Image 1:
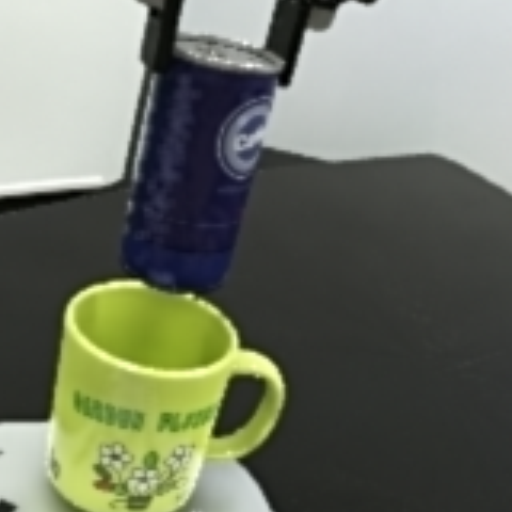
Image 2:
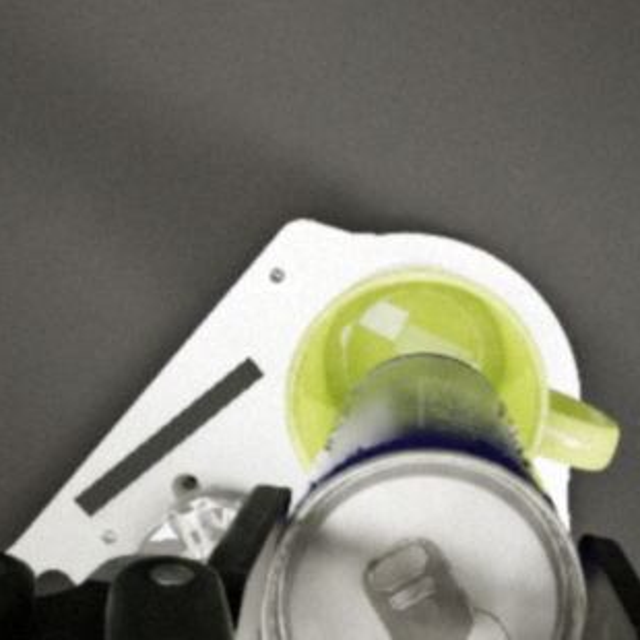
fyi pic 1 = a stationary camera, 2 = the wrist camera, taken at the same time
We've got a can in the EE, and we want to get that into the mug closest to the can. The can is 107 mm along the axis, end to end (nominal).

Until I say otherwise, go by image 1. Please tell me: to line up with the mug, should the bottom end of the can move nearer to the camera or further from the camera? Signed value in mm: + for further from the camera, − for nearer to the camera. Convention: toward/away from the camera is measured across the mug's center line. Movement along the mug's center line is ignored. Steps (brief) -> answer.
Leading end at (172, 268), mug at (153, 324)
Gap along the axis ≈ 33.4 mm
Pushed straight in, it lands at (158, 328)
Its miss has a component of 2.8 px nearer to the camera
Scale that way ≈ 1.03 px/mm
Offset = 2.8 / 1.03 = 2.7 mm
=> 2.7
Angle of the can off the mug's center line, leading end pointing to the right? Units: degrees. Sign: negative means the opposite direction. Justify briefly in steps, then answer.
Leading end at (172, 268)
50 mm back along its center line: (194, 170)
If it were straight, that would be at (197, 170)
The difference has a component of 2.3 px to the left
At about 2.31 px/mm, that's 2.3 / 2.31 = 1.0 mm
Its rear end leans asin(1.0 / 50) = 1° that way, so its leading end points to the right
=> 1
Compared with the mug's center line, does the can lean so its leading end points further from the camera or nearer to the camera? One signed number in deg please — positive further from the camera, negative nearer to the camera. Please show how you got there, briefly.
If it were straight, the can would be seen about 64° from end-on
It's seen about 63° from end-on
Its rear end leans 64 - 63 = 1° nearer to the camera, so its leading end points further from the camera
=> 1
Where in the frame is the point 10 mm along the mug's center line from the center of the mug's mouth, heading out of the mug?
(157, 306)
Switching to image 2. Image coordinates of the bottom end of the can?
(423, 440)
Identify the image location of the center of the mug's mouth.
(418, 402)
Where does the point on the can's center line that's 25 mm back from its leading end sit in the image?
(423, 465)
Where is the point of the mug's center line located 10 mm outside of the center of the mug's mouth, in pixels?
(419, 409)
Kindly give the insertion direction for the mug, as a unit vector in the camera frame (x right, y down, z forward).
[-0.09, -0.05, 1.00]
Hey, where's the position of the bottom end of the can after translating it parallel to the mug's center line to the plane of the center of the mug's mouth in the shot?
(420, 414)
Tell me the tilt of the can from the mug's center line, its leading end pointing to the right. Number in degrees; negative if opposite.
1
